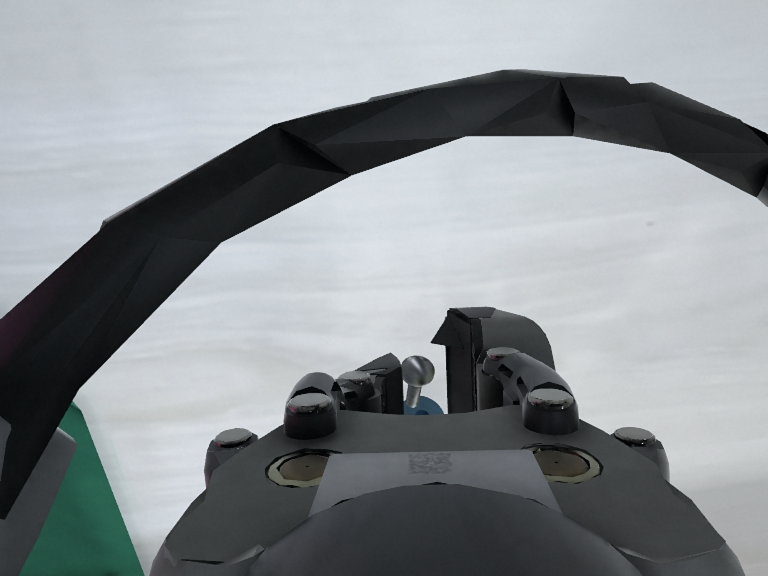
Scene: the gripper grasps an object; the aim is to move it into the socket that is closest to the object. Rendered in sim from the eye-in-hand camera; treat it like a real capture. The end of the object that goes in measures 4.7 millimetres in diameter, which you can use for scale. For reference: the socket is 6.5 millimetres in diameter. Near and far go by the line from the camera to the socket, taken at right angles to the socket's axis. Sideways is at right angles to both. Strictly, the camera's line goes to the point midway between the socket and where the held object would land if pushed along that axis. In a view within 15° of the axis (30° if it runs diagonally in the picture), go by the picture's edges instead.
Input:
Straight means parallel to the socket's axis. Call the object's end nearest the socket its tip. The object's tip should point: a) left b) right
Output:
a

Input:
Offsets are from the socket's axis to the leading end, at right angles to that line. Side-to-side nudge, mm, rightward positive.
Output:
6.3 mm

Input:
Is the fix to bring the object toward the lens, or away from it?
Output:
Away from the lens, 7.2 mm.

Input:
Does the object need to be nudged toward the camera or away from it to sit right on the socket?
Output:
Away from it
